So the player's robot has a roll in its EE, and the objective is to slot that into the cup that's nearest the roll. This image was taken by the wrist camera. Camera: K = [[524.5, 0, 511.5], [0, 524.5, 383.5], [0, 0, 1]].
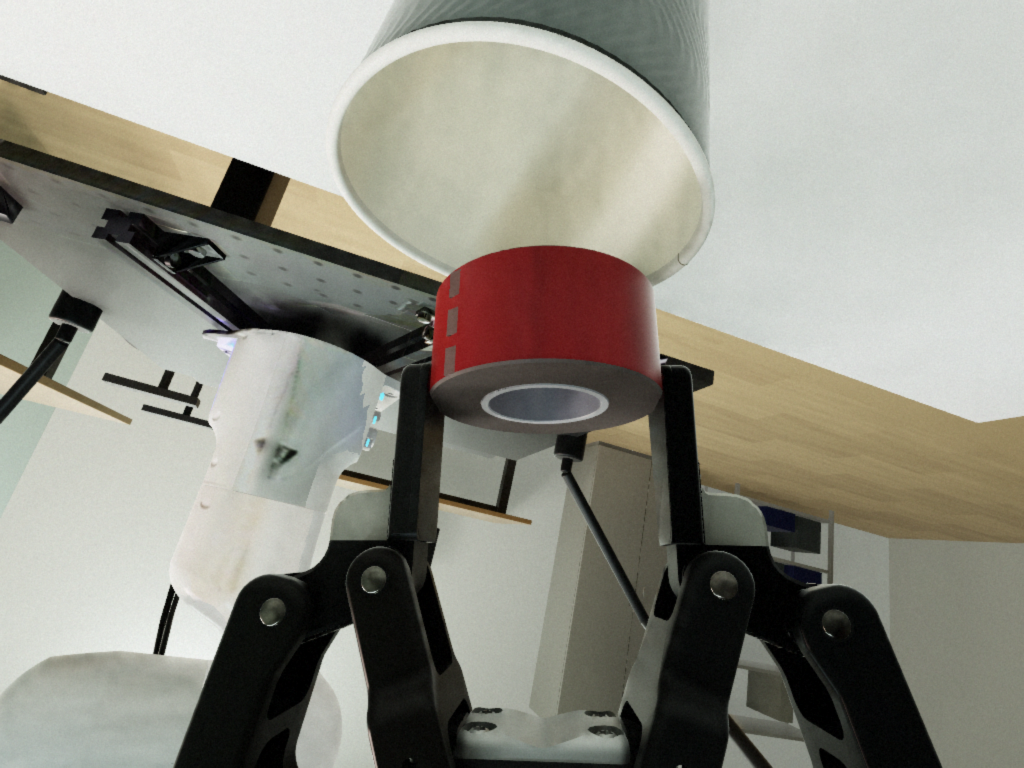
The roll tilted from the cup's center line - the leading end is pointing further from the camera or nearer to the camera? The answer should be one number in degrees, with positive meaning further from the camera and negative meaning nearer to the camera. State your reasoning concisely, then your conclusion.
Leading end at (543, 307)
20 mm back along its center line: (543, 383)
If it were straight, that would be at (527, 382)
The difference has a component of 1.3 px nearer to the camera
At about 1.38 px/mm, that's 1.3 / 1.38 = 0.9 mm
Its tail end leans asin(0.9 / 20) = 3° that way, so its leading end points further from the camera
So: 3
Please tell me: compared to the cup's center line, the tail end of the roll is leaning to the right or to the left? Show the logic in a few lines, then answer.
Leading end at (543, 307)
20 mm back along its center line: (543, 383)
If it were straight, that would be at (527, 382)
The difference has a component of 15.6 px to the right
At about 4.27 px/mm, that's 15.6 / 4.27 = 3.7 mm
Its tail end leans asin(3.7 / 20) = 11° that way, so its leading end points to the left
So: right
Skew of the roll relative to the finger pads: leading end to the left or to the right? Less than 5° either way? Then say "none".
none
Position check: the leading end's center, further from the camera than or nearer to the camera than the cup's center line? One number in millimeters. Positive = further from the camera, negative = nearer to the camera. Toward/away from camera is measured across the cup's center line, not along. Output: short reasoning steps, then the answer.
Leading end at (543, 307), cup at (514, 209)
Gap along the axis ≈ 17.1 mm
Pushed straight in, it lands at (555, 248)
Its miss has a component of 28.8 px further from the camera
Scale that way ≈ 2.4 px/mm
Offset = 28.8 / 2.4 = 12.0 mm
So: 12.0
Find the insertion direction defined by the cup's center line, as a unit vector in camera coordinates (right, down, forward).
[0.20, -0.93, 0.31]
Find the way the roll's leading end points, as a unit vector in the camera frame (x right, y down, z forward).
[0.02, -0.94, 0.34]
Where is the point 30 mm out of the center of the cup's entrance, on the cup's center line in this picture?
(486, 323)
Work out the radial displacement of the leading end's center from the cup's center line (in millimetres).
16.8
